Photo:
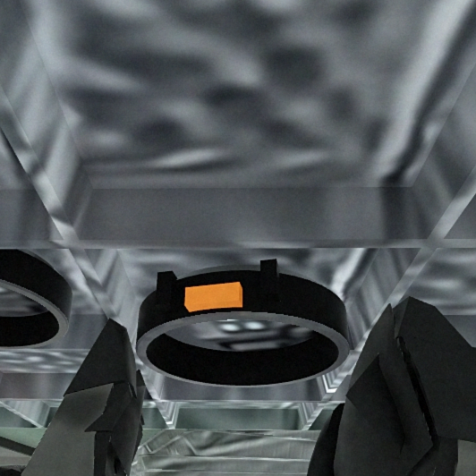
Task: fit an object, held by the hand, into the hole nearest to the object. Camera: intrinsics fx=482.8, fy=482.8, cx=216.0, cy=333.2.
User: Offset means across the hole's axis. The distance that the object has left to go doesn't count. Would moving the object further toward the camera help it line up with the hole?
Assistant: No
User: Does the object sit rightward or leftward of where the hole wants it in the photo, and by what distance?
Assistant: Leftward, 1.2 mm
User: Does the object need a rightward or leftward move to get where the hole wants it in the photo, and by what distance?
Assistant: Rightward, 1.2 mm
